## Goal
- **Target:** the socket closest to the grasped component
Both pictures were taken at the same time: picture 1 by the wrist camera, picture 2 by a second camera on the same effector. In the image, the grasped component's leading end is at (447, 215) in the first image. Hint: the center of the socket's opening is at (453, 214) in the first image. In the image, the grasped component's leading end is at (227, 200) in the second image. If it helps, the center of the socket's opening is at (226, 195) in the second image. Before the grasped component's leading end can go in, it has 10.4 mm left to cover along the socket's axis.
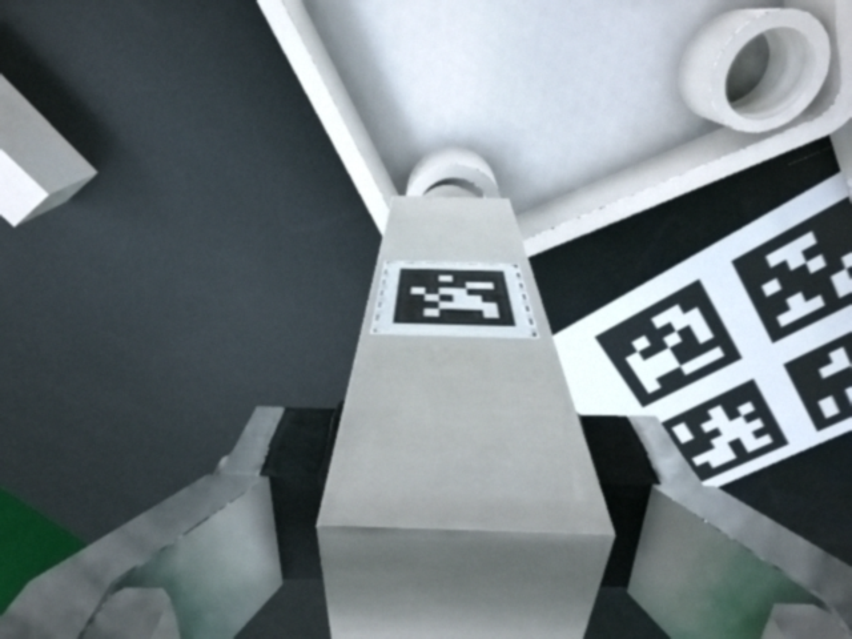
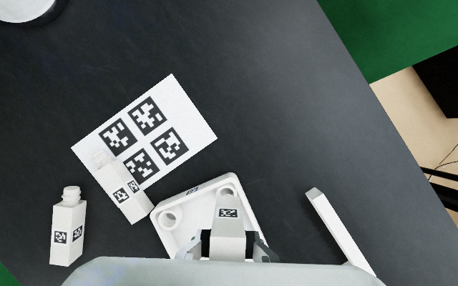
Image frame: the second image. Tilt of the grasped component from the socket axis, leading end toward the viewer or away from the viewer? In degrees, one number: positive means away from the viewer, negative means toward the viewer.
3
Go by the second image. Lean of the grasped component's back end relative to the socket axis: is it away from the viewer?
No
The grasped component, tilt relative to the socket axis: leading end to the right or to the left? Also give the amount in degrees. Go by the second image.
0 degrees
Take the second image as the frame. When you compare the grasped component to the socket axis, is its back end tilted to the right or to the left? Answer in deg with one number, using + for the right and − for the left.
0
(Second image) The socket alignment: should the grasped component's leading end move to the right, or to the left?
Left
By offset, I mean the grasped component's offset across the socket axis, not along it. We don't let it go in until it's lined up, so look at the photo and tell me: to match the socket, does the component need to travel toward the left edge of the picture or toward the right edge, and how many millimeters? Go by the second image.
Toward the left edge, 2 mm
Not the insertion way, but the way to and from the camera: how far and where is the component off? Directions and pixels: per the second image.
3 mm too far from the camera
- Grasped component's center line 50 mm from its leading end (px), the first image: (449, 294)
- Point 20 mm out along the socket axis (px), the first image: (454, 236)
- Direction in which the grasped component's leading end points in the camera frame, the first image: [0.02, -0.53, 0.85]
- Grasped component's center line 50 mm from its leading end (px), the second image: (227, 214)
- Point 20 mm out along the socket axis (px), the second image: (226, 200)
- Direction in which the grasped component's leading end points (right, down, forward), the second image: [0.00, -0.06, 1.00]
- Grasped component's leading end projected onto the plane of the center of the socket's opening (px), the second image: (227, 197)
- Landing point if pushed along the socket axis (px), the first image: (447, 205)
